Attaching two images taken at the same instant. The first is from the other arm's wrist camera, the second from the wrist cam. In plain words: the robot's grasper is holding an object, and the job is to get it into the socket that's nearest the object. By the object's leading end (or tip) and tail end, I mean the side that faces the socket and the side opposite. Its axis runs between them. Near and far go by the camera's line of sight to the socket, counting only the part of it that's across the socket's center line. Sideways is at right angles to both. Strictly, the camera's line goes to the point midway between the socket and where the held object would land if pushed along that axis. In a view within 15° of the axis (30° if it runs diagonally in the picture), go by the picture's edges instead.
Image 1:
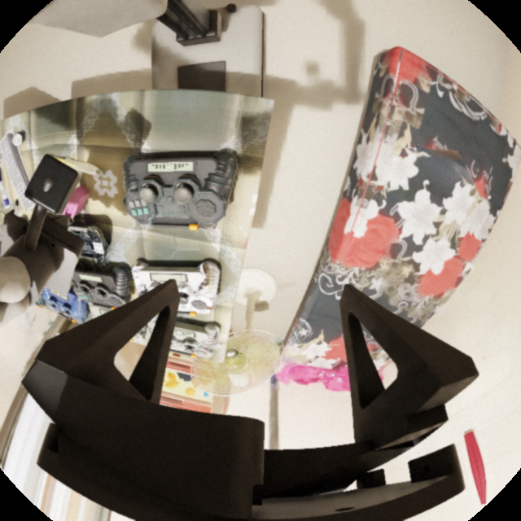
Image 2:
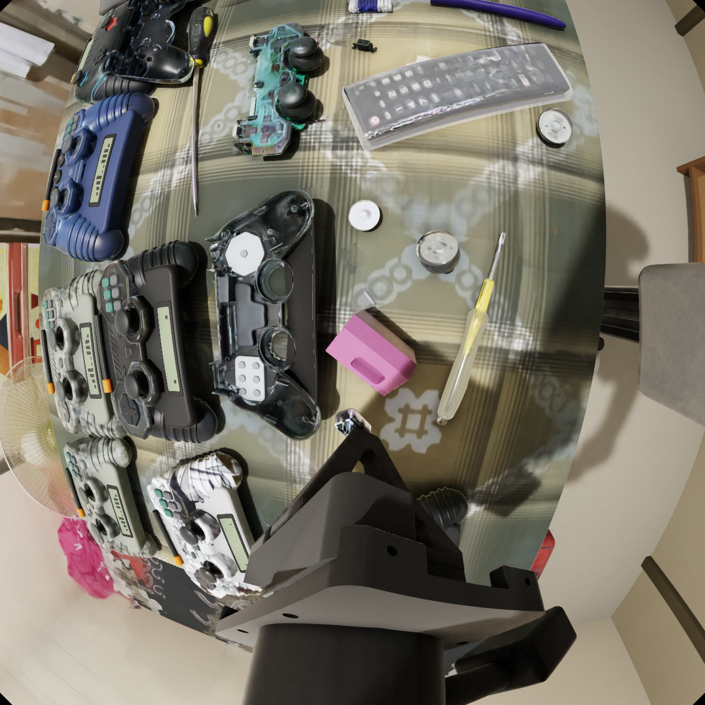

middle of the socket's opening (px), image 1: (69, 211)
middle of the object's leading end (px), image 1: (68, 222)
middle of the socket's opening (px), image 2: (367, 370)
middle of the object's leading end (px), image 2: (354, 420)
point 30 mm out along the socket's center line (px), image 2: (341, 411)
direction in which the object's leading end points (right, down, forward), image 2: [0.03, -0.67, 0.74]
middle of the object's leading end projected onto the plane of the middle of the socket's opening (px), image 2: (380, 376)
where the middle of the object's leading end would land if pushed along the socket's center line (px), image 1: (68, 207)
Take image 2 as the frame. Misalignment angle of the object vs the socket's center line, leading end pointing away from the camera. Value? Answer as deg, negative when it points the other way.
15
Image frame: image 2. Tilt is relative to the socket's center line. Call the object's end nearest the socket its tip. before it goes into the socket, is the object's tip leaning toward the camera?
no
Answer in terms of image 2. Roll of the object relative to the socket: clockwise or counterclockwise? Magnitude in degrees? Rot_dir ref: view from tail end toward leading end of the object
clockwise, 27°
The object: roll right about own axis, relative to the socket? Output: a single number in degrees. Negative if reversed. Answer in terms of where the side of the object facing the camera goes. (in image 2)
27
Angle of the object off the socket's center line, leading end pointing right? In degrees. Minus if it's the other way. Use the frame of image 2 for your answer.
-23
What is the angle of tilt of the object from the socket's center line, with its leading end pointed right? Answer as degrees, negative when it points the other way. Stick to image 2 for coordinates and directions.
-23
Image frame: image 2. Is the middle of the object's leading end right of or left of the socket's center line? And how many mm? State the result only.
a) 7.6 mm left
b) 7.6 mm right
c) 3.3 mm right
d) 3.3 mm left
b
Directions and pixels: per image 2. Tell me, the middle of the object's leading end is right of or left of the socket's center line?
right
